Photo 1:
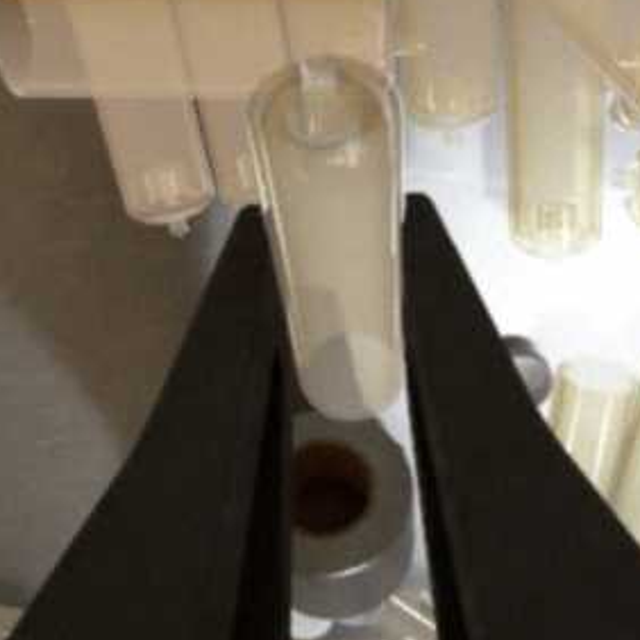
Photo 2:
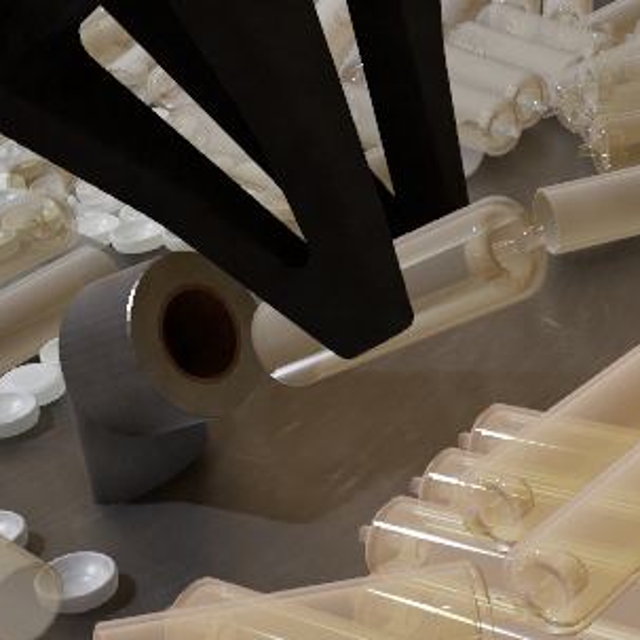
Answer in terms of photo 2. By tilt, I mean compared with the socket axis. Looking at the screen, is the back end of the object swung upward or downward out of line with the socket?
upward

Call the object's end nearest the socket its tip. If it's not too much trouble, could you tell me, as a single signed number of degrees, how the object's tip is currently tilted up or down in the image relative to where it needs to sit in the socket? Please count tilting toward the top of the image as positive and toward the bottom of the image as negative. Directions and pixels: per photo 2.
-4°

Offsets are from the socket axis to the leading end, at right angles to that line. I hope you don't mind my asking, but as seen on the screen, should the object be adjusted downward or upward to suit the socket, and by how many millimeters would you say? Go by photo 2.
Upward, 5 mm

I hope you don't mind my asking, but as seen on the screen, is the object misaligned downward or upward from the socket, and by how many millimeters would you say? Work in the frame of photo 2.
Downward, 5 mm

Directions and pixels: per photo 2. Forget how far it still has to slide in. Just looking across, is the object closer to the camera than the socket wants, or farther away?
closer
